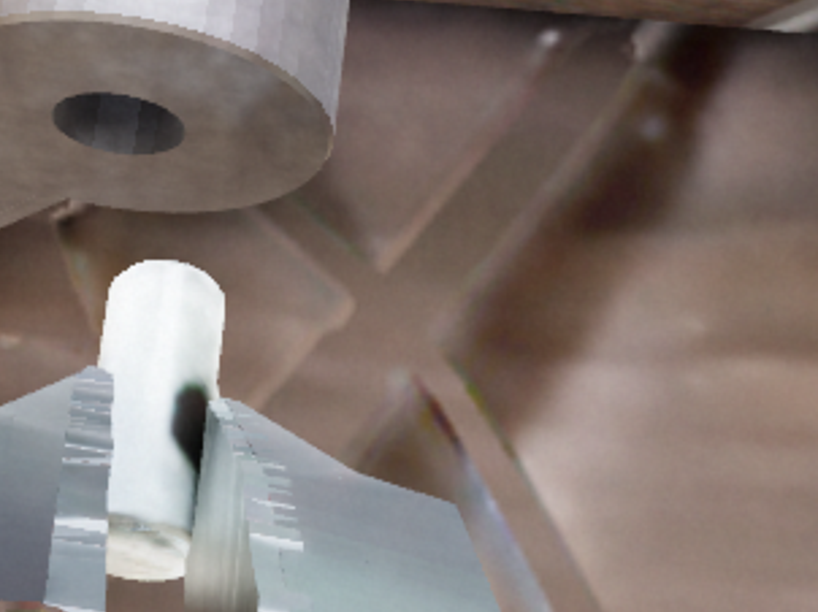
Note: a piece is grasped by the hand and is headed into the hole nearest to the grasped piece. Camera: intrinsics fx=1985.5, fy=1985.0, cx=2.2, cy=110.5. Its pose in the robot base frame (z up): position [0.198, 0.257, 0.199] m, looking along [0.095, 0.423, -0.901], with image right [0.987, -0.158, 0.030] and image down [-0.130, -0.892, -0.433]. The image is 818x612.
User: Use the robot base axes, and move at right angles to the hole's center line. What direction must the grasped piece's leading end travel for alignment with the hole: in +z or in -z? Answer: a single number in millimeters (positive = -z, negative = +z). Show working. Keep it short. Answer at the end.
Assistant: Move right ≈ -6.0 mm, along [0.95, -0.32, 0.03]
Move away from the camera ≈ 6.4 mm, along [0.03, -0.01, -1.00]
z: -6.0 × 0.03 + 6.4 × -1.0 = -6.6 mm
So: +6.6
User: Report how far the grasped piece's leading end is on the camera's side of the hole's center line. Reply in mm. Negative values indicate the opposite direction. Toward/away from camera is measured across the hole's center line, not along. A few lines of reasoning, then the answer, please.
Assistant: Leading end at (168, 287), hole at (118, 124)
Gap along the axis ≈ 16.3 mm
Pushed straight in, it lands at (195, 101)
Its miss has a component of 34.3 px towards the camera
Scale that way ≈ 5.36 px/mm
Offset = 34.3 / 5.36 = 6.4 mm
So: +6.4
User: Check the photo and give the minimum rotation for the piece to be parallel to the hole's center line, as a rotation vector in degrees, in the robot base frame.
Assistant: [11, -4, 0]
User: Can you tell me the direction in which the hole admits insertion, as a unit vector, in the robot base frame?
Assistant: [0.33, 0.95, 0.00]
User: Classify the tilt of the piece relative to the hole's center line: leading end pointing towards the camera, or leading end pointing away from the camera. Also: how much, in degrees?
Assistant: away, 11 deg
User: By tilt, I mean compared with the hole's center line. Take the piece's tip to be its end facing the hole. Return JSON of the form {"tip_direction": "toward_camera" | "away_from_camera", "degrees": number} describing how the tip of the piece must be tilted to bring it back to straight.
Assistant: {"tip_direction": "toward_camera", "degrees": 11}
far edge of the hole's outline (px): (114, 153)
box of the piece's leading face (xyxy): [111, 255, 226, 318]
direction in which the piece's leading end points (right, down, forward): [0.16, -0.78, 0.60]
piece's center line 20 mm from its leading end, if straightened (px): (131, 540)
